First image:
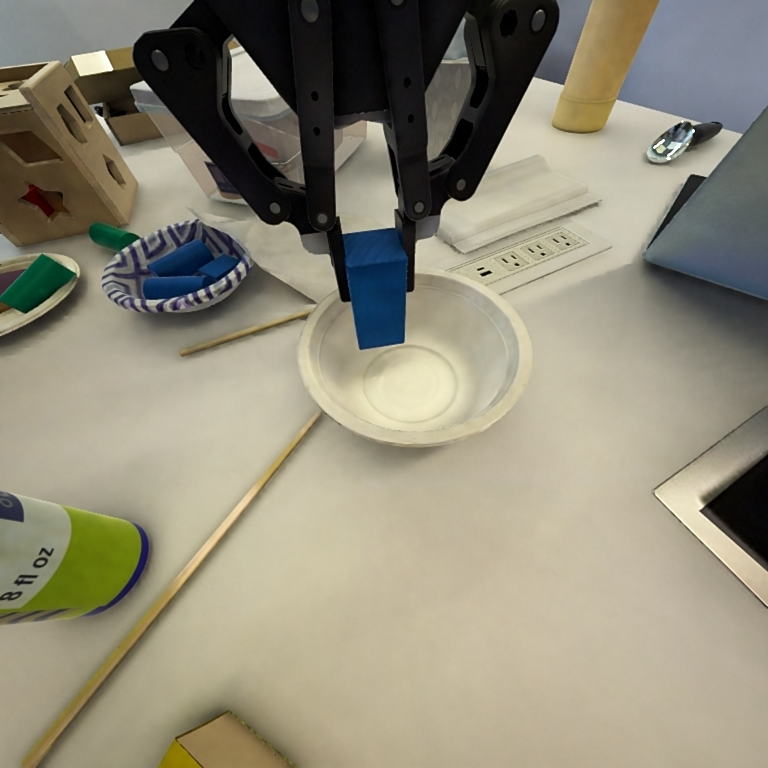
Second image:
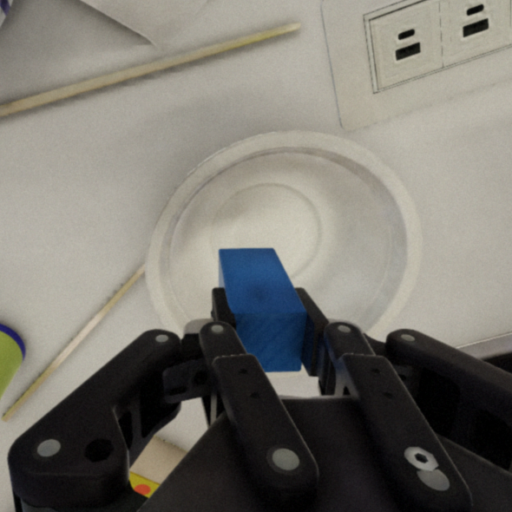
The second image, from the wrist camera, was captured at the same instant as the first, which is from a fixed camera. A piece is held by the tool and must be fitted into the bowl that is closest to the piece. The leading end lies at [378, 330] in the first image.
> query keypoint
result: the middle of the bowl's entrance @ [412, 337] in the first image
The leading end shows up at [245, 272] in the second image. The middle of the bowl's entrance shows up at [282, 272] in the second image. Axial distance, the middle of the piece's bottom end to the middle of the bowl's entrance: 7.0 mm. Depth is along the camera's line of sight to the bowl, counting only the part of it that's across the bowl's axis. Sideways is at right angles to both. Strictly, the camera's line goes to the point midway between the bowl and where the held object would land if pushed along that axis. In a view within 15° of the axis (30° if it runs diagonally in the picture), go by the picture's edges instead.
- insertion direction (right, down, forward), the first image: [0.04, 0.56, 0.83]
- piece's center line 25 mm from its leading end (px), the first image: [376, 301]
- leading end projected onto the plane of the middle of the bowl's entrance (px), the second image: [243, 266]
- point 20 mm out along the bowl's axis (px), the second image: [291, 290]
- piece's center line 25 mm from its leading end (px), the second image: [252, 296]
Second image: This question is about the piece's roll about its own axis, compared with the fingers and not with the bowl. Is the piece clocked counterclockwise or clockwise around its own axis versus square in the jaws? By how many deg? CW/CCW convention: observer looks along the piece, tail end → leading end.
1 degree counterclockwise
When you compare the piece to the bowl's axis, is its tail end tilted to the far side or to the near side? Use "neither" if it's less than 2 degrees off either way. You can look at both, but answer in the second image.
neither
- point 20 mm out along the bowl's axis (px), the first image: [413, 315]
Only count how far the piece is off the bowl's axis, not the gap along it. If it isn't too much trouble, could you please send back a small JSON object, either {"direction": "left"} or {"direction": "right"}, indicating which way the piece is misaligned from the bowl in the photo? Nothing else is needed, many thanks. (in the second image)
{"direction": "left"}
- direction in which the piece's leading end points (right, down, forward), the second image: [-0.02, -0.40, 0.92]
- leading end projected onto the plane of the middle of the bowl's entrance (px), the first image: [378, 338]
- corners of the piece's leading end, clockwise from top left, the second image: [218, 248], [274, 247], [270, 295], [217, 296]
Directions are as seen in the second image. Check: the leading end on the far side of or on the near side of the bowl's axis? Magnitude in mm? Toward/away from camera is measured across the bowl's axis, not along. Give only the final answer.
12 mm to the near side
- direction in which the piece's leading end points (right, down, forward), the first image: [0.03, 0.56, 0.83]
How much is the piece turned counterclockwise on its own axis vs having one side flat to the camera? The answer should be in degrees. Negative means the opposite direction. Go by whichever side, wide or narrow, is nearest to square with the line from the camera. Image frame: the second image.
-17
